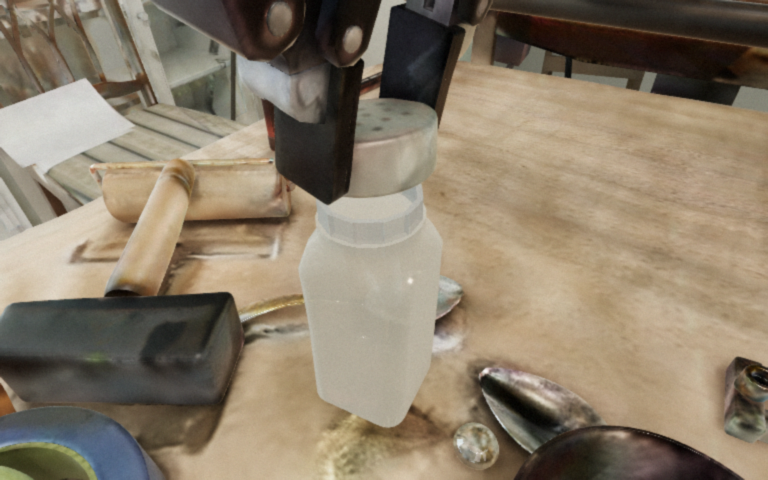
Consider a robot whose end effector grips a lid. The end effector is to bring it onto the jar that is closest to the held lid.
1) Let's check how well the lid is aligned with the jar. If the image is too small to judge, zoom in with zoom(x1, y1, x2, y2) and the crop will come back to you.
zoom(280, 80, 490, 290)
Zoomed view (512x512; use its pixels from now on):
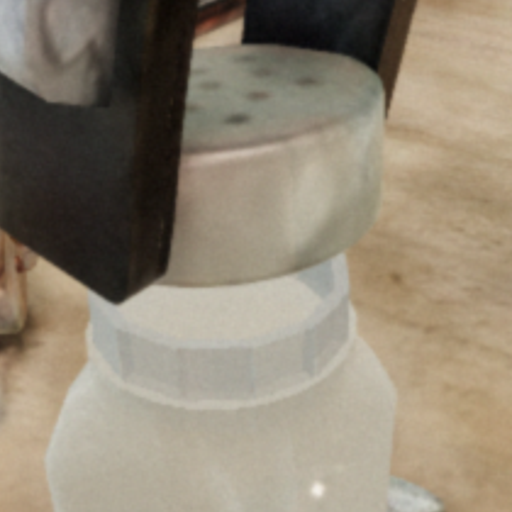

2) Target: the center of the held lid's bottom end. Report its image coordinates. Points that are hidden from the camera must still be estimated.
(224, 212)

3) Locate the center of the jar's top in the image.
(218, 272)

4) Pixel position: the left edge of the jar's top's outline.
(86, 277)

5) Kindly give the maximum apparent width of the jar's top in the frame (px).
261 px

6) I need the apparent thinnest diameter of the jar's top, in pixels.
140 px

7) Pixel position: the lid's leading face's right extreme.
(386, 199)

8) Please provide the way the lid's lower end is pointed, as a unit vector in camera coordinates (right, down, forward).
[0.07, 0.82, 0.56]

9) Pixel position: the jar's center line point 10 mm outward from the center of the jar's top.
(216, 205)

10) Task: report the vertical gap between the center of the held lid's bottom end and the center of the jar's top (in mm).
10.3 mm

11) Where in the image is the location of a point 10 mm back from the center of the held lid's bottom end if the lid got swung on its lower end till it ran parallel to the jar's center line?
(221, 139)

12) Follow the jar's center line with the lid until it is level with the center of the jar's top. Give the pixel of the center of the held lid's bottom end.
(226, 282)

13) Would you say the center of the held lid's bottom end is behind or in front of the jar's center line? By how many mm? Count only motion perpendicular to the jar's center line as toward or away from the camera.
in front, 2.5 mm

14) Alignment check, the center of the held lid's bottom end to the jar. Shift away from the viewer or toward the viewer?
away

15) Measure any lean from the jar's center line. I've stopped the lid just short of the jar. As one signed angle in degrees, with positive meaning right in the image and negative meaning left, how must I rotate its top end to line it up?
3°

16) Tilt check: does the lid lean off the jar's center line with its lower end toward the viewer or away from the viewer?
toward

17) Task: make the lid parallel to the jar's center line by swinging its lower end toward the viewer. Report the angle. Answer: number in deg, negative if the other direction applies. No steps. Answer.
-4

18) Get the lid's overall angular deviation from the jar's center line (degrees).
5 deg
